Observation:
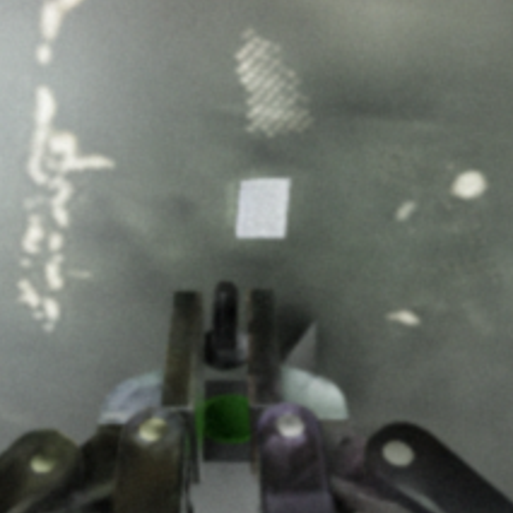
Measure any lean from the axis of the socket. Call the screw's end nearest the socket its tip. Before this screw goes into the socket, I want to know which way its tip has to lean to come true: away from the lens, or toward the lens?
Toward the lens
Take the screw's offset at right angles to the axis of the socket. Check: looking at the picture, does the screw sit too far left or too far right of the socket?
Too far left
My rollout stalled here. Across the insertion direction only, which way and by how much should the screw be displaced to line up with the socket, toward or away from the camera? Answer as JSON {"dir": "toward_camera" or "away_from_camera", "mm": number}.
{"dir": "toward_camera", "mm": 2.2}
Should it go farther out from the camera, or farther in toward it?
Farther in toward the camera, 2.2 mm.
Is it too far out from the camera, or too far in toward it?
Too far out from the camera, 2.2 mm.
